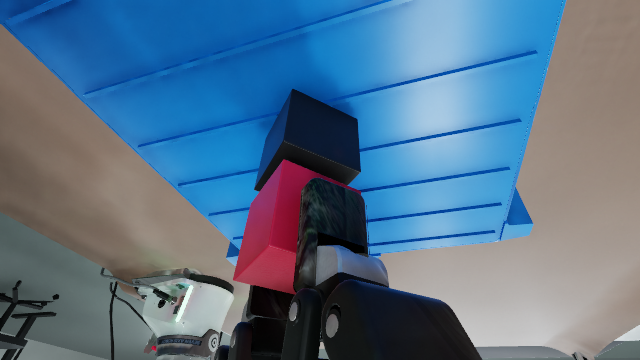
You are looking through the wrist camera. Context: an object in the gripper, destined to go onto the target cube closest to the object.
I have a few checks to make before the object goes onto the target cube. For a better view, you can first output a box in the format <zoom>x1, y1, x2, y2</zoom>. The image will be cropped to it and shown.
<zoom>180, 90, 410, 320</zoom>
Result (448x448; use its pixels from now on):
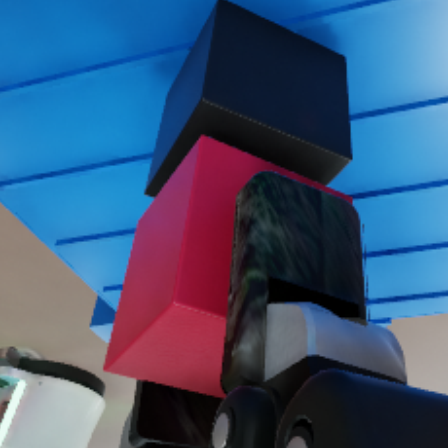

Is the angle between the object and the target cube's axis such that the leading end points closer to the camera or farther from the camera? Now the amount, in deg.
Closer, 2 degrees

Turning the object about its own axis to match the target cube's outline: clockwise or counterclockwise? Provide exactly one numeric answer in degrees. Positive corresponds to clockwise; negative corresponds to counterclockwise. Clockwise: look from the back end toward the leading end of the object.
-2

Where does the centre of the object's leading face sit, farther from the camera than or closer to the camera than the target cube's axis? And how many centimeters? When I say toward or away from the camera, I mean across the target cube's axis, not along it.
Farther, 0.25 cm

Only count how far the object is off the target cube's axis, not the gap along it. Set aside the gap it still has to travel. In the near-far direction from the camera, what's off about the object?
It's too far from the camera.
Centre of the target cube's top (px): (243, 178)
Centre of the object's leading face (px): (241, 209)
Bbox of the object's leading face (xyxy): [137, 132, 354, 266]
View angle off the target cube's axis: 50 degrees
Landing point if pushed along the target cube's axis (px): (243, 185)
